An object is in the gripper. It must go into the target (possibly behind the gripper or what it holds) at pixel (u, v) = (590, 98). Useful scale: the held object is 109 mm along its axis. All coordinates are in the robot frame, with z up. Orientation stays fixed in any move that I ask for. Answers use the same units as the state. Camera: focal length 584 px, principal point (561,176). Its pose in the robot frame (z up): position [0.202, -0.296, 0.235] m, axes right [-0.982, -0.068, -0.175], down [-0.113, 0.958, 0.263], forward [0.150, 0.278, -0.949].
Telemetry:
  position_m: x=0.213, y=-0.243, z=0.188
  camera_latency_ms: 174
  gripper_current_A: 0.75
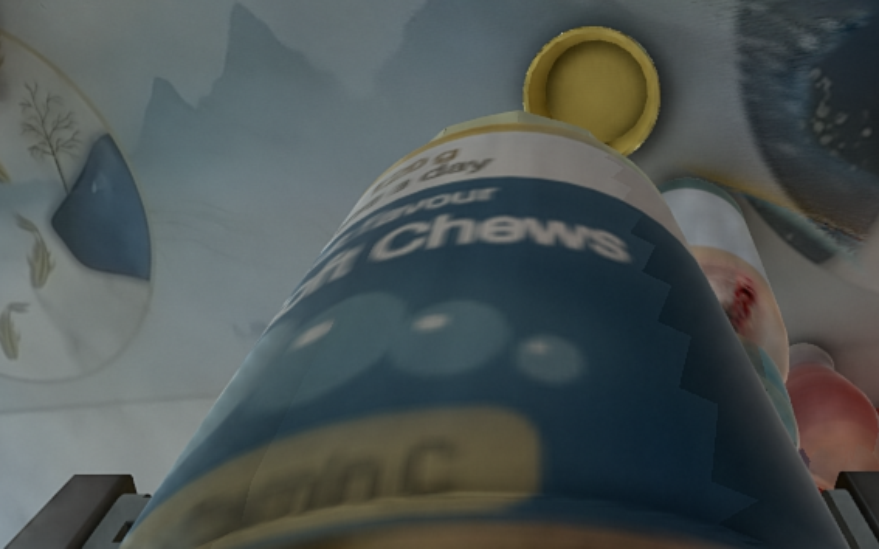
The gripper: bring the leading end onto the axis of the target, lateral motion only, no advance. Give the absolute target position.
x=0.216, y=-0.252, z=0.188
